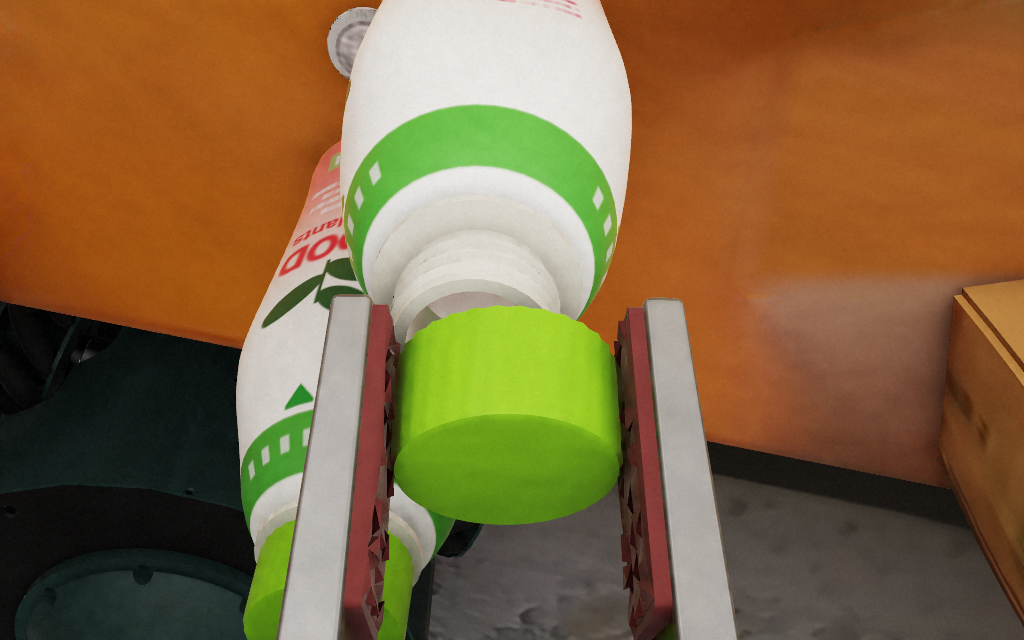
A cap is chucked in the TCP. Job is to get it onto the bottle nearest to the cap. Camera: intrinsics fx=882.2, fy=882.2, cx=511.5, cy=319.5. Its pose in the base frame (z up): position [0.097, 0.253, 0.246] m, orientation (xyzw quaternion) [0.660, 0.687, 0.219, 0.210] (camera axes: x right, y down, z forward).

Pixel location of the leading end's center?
(506, 375)

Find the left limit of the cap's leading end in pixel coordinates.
(395, 373)

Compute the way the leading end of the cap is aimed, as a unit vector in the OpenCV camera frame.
[-0.01, -0.78, 0.63]

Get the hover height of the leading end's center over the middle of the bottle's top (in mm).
6 mm

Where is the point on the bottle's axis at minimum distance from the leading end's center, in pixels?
(472, 376)

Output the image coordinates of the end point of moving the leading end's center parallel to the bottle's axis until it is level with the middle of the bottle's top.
(506, 348)

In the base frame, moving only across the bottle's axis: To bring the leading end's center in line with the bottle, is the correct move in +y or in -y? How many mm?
-y, 5 mm

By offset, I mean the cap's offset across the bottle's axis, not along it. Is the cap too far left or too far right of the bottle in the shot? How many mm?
Right, 5 mm

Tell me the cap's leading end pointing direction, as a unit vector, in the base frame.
[-0.27, -0.02, -0.96]

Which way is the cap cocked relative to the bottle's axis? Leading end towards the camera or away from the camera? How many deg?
Towards, 16°

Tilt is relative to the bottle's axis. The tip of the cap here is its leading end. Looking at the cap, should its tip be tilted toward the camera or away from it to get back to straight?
away

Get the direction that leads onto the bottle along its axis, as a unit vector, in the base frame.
[0.00, 0.00, -1.00]

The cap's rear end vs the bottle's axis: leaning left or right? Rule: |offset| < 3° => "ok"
ok

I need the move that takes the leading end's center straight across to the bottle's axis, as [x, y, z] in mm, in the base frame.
[0.3, -4.8, 0.0]
